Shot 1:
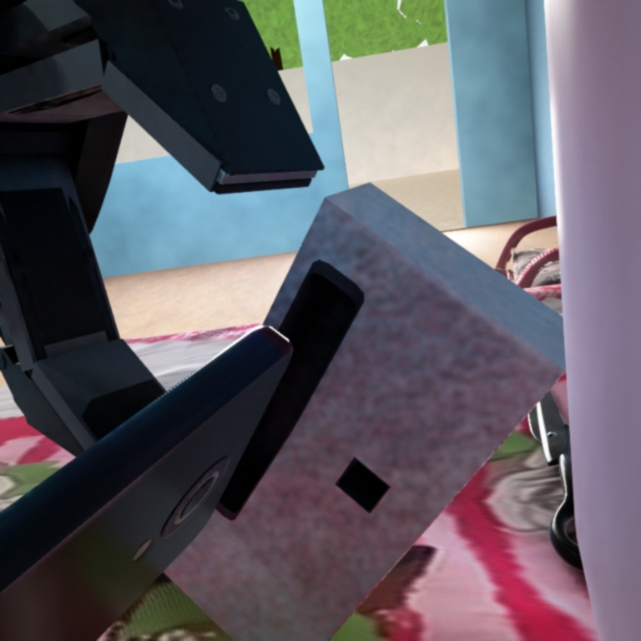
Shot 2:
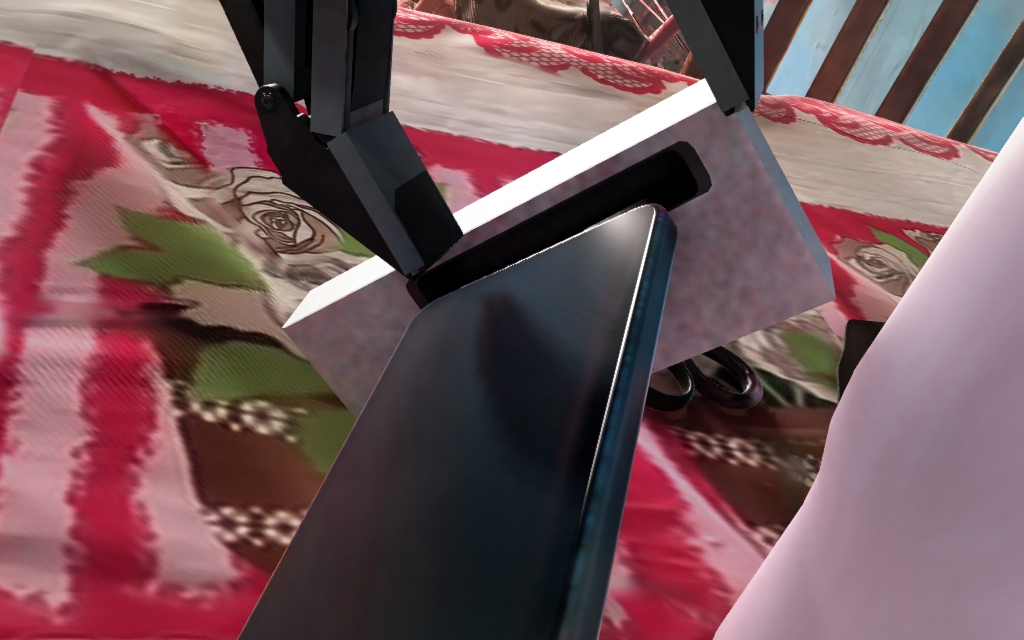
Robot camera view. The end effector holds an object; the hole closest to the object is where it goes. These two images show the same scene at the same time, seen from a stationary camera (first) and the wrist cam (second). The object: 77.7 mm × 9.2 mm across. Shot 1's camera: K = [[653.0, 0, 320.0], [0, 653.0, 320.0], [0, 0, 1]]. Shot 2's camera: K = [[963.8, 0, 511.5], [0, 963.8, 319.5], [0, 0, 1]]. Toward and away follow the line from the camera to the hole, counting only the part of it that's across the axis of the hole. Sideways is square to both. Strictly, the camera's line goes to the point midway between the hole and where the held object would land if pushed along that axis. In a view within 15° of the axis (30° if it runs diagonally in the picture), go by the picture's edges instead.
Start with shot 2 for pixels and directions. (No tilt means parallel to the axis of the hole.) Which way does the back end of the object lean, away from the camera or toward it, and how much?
Away from the camera, 5 degrees.

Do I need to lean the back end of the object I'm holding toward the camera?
Yes.

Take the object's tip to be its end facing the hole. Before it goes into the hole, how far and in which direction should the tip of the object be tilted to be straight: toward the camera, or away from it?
5° away from the camera
